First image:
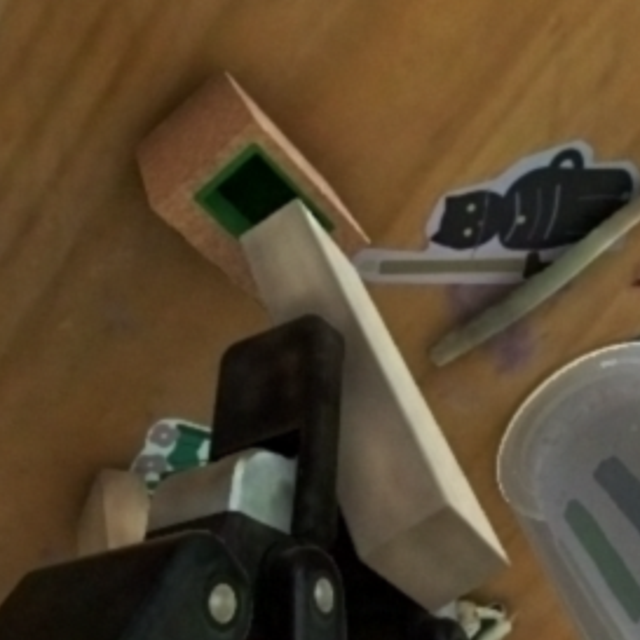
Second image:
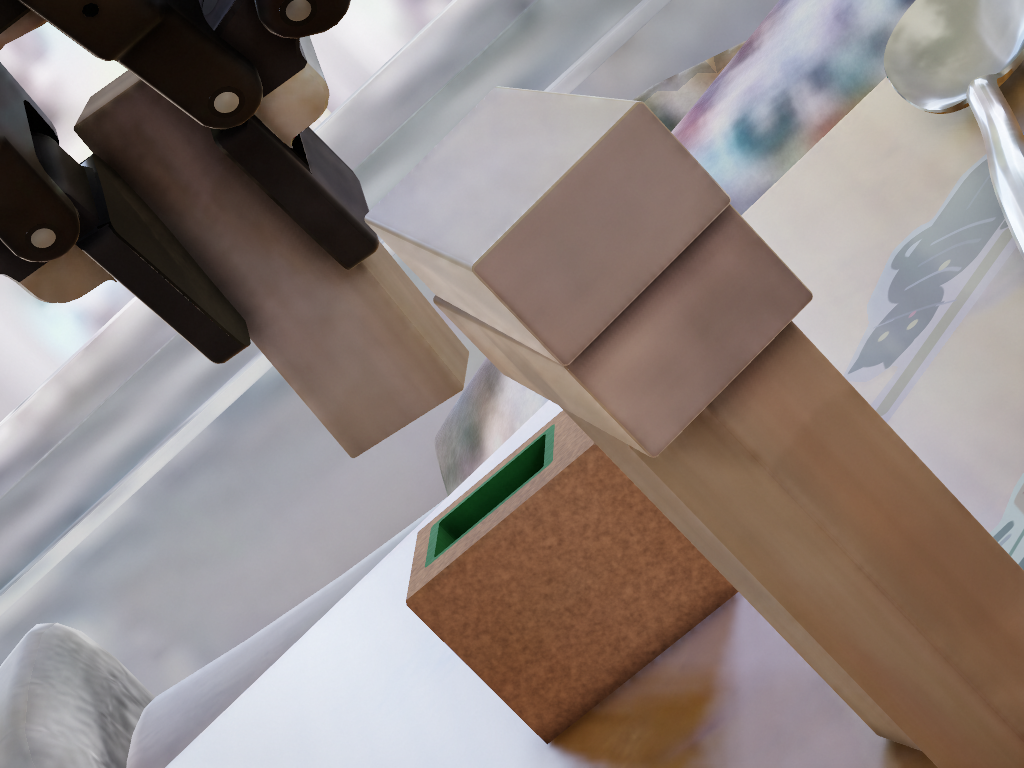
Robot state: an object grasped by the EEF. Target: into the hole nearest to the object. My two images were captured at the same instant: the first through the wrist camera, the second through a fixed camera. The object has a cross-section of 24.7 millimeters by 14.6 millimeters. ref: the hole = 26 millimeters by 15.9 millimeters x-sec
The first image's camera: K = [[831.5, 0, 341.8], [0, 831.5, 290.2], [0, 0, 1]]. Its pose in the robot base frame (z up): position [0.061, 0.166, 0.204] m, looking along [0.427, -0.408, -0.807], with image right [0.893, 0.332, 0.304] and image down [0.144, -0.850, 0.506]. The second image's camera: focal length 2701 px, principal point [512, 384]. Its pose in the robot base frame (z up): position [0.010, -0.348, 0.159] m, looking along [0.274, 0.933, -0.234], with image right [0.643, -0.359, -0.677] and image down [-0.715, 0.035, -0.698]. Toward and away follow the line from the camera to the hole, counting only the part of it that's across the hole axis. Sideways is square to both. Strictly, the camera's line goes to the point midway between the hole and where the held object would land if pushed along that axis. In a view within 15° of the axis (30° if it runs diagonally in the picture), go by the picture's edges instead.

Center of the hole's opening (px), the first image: [266, 213]
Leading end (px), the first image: [298, 253]
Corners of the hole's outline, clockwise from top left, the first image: [202, 199], [256, 151], [326, 225], [276, 269]
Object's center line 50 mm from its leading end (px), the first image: [379, 431]
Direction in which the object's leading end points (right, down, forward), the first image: [-0.30, -0.62, 0.73]
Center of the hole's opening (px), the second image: [490, 495]
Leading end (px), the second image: [412, 406]
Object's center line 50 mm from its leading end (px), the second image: [233, 189]
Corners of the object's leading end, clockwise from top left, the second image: [361, 422], [471, 352], [465, 390], [352, 461]
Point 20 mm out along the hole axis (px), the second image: [412, 416]
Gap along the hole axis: 21.0 mm
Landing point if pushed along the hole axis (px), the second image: [493, 489]
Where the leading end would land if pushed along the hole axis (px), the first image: [274, 209]
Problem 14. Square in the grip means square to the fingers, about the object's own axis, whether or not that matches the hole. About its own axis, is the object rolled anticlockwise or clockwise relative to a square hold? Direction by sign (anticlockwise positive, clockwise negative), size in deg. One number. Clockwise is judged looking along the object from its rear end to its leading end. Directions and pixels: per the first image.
-6
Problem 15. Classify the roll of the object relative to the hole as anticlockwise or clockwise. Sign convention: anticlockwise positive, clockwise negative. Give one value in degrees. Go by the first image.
-5
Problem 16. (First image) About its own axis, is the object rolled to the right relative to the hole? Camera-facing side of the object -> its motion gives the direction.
Yes
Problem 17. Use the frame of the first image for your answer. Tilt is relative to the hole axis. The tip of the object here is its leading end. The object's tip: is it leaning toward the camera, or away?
toward
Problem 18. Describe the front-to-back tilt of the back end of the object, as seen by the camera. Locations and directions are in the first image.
Leaning away from the camera
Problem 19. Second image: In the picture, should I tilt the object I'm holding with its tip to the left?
No
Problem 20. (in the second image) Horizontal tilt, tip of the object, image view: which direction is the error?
Left
